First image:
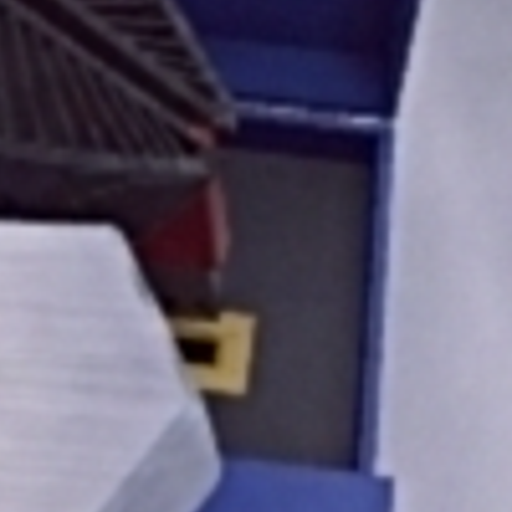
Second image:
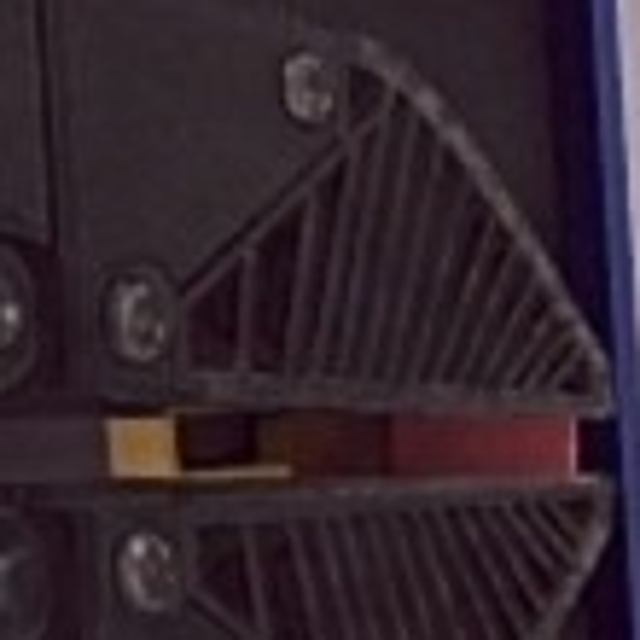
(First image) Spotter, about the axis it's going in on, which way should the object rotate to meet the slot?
Counterclockwise
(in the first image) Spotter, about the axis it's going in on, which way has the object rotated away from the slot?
Clockwise
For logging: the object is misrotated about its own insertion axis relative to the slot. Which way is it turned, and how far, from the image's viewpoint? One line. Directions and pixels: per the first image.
clockwise 5.0 degrees
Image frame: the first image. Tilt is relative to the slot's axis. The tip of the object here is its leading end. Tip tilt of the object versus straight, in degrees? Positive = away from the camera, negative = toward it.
-4.3°
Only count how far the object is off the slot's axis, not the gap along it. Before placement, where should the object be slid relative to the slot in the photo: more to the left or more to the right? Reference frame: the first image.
It should be slid more to the left.
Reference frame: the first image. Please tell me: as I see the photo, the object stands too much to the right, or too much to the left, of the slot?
Too much to the right
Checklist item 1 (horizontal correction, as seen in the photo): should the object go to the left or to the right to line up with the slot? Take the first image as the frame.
Left
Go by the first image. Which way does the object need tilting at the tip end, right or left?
Left
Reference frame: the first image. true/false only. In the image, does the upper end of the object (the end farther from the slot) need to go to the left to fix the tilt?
false
